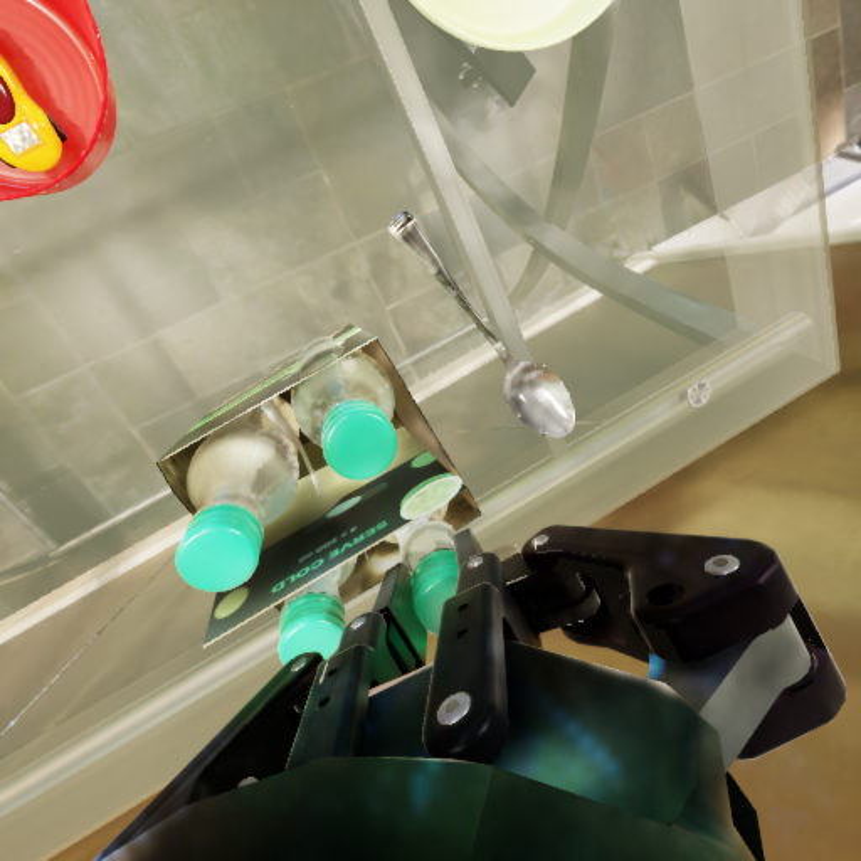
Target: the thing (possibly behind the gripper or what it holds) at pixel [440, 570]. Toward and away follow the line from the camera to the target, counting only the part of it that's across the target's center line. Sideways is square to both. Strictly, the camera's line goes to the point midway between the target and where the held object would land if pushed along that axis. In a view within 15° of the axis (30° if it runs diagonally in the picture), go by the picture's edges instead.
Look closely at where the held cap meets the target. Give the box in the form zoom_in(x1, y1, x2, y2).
zoom_in(360, 480, 530, 650)
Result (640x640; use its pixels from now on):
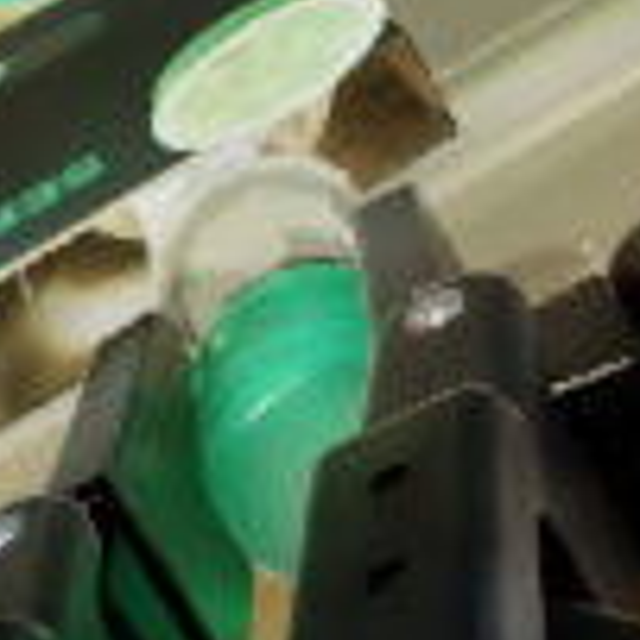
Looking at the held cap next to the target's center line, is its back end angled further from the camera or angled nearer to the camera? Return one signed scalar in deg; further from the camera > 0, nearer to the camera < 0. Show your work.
Leading end at (317, 371)
10 mm back along its center line: (330, 434)
If it were straight, that would be at (348, 432)
The difference has a component of 6.3 px nearer to the camera
At about 8.36 px/mm, that's 6.3 / 8.36 = 0.8 mm
Its back end leans asin(0.8 / 10) = 5° that way, so its leading end points further from the camera
So: -5
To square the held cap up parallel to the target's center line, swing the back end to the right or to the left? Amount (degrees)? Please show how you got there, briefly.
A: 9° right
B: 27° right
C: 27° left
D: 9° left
Leading end at (317, 371)
10 mm back along its center line: (330, 434)
If it were straight, that would be at (348, 432)
The difference has a component of 16.8 px to the left
At about 10.6 px/mm, that's 16.8 / 10.6 = 1.6 mm
Its back end leans asin(1.6 / 10) = 9° that way, so its leading end points to the right
So: A
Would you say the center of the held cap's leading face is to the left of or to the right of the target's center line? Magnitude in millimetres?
Left, 0.2 mm
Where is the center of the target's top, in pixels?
(303, 338)
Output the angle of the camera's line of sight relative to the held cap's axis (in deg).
36°
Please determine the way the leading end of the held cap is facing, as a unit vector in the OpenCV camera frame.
[-0.09, -0.28, 0.96]
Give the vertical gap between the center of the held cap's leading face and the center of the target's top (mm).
5.1 mm
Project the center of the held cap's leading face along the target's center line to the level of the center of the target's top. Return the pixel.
(303, 342)
